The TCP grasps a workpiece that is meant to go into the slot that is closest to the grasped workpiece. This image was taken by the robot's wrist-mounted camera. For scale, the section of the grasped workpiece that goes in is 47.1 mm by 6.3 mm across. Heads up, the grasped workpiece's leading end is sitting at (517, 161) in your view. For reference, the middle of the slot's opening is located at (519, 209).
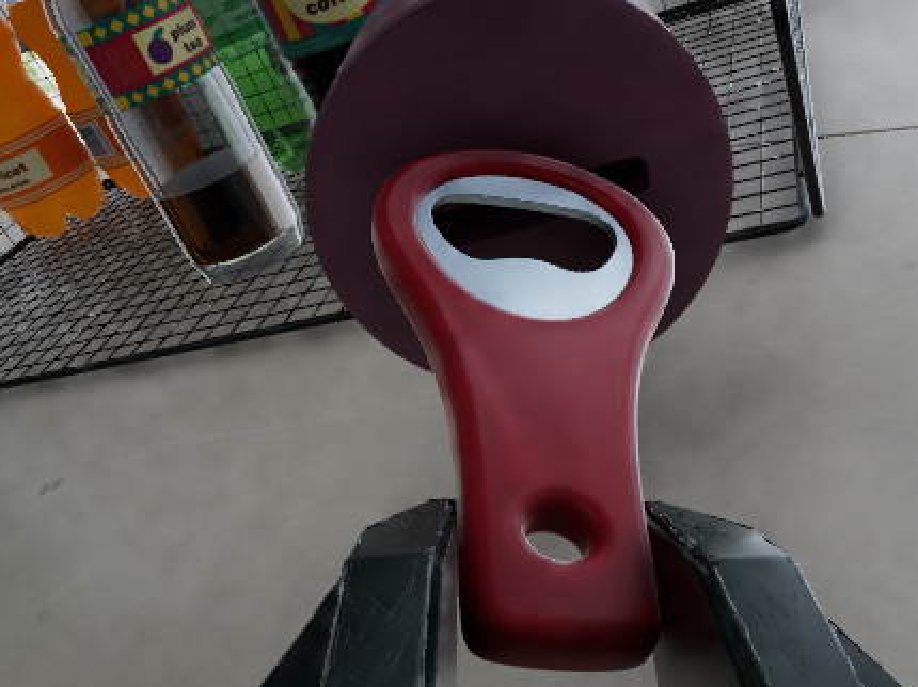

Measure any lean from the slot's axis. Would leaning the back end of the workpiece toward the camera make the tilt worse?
No

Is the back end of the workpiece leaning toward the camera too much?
No

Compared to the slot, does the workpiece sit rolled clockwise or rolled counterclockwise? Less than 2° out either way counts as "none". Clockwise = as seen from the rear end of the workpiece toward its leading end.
Clockwise

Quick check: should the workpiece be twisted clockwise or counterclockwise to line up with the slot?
counterclockwise
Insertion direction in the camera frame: [-0.03, -0.55, 0.83]

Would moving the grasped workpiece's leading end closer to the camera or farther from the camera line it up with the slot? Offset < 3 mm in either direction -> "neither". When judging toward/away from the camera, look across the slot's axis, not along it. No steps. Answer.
Farther
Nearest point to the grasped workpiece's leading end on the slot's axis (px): (520, 216)
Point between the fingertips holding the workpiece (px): (545, 521)

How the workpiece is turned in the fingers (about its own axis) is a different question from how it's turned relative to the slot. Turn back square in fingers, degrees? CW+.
-11°

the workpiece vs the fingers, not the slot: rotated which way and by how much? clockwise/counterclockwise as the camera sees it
clockwise, 11°
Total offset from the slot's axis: 10 mm
